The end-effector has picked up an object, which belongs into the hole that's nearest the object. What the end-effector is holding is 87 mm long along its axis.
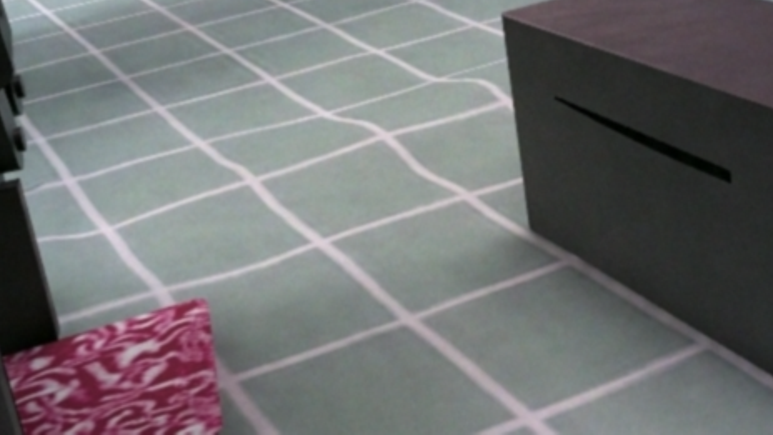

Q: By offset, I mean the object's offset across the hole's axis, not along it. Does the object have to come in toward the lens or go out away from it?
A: in
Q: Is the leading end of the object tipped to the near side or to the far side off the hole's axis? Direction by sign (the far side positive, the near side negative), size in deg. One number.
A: -14.7
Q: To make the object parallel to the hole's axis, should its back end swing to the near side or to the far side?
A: near side
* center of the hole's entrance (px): (634, 135)
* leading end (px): (214, 358)
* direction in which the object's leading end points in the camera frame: [0.95, -0.28, 0.13]
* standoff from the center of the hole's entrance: 80.4 mm
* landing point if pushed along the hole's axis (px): (581, 231)
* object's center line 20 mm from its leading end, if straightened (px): (109, 394)
